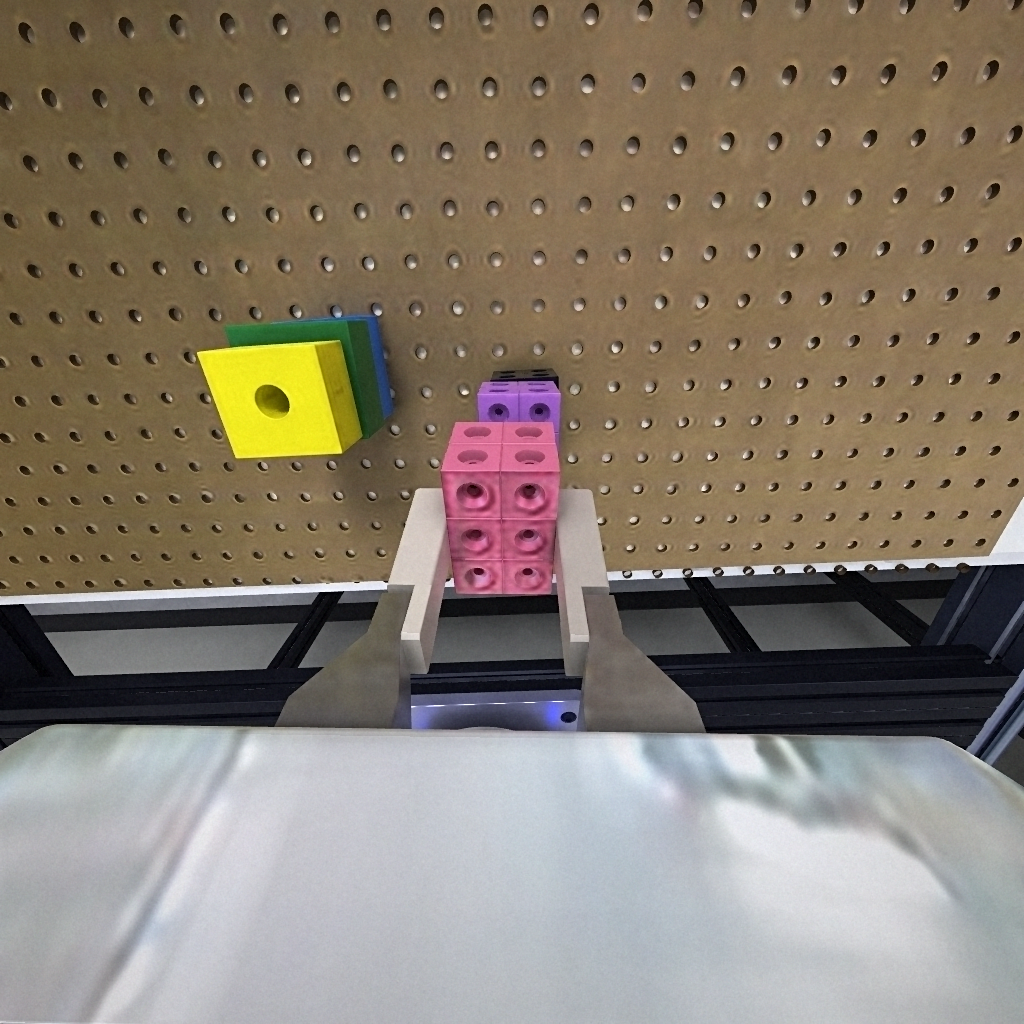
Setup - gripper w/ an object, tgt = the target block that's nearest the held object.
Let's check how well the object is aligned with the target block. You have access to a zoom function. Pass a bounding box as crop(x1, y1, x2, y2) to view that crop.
crop(400, 360, 650, 610)
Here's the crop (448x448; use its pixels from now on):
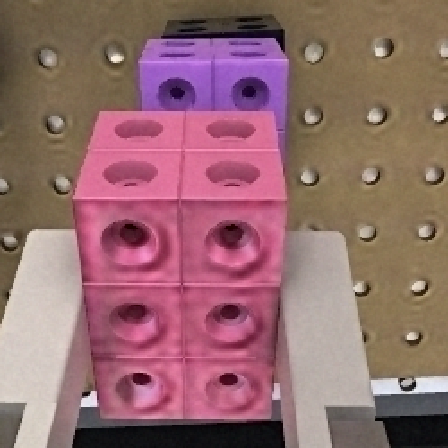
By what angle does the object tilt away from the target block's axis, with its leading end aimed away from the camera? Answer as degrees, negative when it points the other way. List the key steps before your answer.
If it were straight, the object would be seen about 22° from end-on
It's seen about 32° from end-on
Its rear end leans 32 - 22 = 10° away from the camera, so its leading end points towards the camera
So: -10
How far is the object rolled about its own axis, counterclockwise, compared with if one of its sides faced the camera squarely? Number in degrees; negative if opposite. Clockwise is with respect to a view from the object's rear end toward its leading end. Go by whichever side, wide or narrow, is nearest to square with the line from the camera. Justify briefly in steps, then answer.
Across its leading end, its midline runs from (108, 220) to (267, 221)
Square to the camera, that would run from (108, 216) to (267, 225)
So it's rolled about 4° counterclockwise
So: +4
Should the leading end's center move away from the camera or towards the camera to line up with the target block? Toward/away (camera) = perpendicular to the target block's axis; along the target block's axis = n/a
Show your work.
Leading end at (188, 221), target block at (213, 165)
Gap along the axis ≈ 30.5 mm
Pushed straight on, it lands at (190, 182)
Its miss has a component of 17.2 px away from the camera
Scale that way ≈ 3.3 px/mm
Offset = 17.2 / 3.3 = 5.2 mm
So: Towards
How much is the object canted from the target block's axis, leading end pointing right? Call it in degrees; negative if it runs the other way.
+1
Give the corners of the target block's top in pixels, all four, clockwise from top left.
(136, 59), (289, 57), (281, 258), (146, 259)
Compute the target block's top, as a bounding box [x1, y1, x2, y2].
[136, 57, 289, 259]
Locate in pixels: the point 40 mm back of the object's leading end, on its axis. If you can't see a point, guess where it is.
(182, 322)
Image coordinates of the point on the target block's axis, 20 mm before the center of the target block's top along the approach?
(214, 188)
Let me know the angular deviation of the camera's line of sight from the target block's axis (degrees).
17 degrees
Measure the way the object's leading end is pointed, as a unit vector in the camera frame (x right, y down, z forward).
[0.02, -0.59, 0.81]
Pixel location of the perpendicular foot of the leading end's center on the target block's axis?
(215, 201)
